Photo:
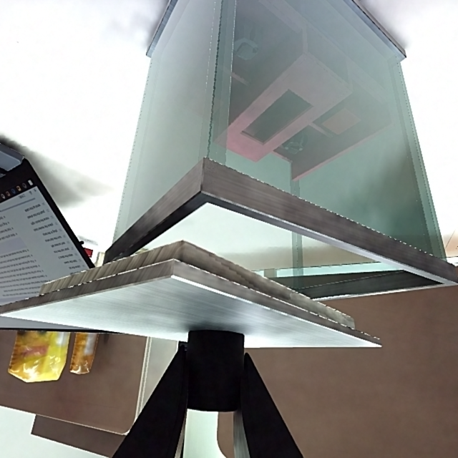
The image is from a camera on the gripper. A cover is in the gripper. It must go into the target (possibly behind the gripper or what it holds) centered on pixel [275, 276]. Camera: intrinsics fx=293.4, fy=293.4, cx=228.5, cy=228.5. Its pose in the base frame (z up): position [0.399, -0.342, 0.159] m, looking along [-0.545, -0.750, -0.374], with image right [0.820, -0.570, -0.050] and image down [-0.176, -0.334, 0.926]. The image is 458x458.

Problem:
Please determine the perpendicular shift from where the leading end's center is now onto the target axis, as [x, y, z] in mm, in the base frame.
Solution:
[17.8, -13.7, 0.0]
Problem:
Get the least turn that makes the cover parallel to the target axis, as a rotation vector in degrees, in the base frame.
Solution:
[3, -2, 0]
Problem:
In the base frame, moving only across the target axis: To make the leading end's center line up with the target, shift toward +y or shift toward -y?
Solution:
-y
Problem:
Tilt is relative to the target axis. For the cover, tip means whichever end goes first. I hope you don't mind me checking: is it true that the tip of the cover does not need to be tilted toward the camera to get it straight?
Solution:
No
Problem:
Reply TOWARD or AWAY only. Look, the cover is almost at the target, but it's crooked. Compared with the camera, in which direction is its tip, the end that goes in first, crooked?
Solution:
AWAY
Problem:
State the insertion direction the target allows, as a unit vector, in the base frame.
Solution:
[0.00, 0.00, -1.00]
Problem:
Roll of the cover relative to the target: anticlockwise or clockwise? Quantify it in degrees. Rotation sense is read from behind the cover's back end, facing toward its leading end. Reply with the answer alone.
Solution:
16 degrees clockwise
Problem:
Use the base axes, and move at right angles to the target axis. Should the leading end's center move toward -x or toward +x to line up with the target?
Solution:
+x
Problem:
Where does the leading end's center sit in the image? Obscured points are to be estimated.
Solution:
(218, 302)
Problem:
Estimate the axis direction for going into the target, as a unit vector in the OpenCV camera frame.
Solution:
[0.05, -0.93, 0.37]
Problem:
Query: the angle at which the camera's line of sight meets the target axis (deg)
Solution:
77
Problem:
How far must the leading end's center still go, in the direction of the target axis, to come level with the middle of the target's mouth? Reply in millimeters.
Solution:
11 mm
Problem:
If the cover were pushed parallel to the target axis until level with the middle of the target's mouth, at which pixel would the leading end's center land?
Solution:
(219, 273)
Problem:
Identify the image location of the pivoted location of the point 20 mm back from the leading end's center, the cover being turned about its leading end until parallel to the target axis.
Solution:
(214, 358)
